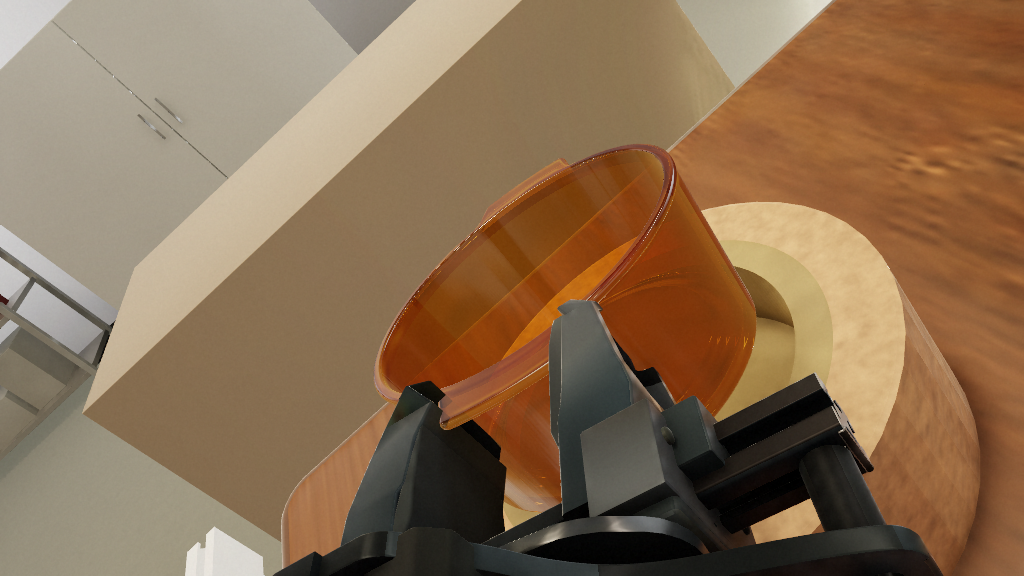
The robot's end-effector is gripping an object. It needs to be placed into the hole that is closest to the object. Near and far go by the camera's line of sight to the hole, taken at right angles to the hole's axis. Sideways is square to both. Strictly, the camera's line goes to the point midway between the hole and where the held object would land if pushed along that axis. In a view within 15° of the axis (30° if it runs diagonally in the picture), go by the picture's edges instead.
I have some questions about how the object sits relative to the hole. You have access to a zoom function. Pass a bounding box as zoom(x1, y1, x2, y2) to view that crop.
zoom(340, 46, 870, 576)
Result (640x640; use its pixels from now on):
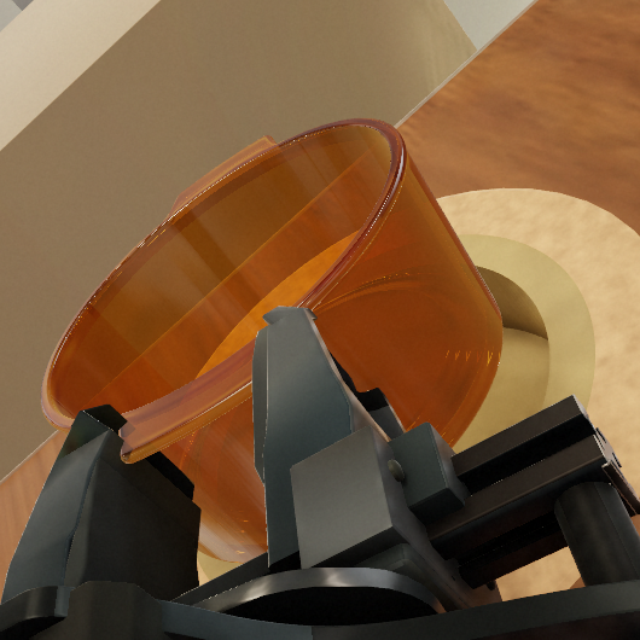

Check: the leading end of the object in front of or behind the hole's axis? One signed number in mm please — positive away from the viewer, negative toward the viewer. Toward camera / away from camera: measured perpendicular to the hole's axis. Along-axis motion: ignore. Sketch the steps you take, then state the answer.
Bottom at [328, 405], hole at [367, 408]
Gap along the axis ≈ 14.5 mm
Pushed straight in, it lands at [366, 445]
Its miss has a component of 27.1 px toward the viewer
Scale that way ≈ 3.07 px/mm
Offset = 27.1 / 3.07 = 8.8 mm
Final answer: -8.8

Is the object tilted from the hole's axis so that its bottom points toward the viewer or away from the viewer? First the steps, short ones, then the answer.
Bottom at [328, 405]
30 mm back along its center line: [241, 300]
If it were straight, that would be at [240, 313]
The difference has a component of 10.1 px away from the viewer
At about 2.63 px/mm, that's 10.1 / 2.63 = 3.8 mm
Its rear end leans asin(3.8 / 30) = 7° that way, so its bottom points toward the viewer
Final answer: toward

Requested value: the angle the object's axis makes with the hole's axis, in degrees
8 deg
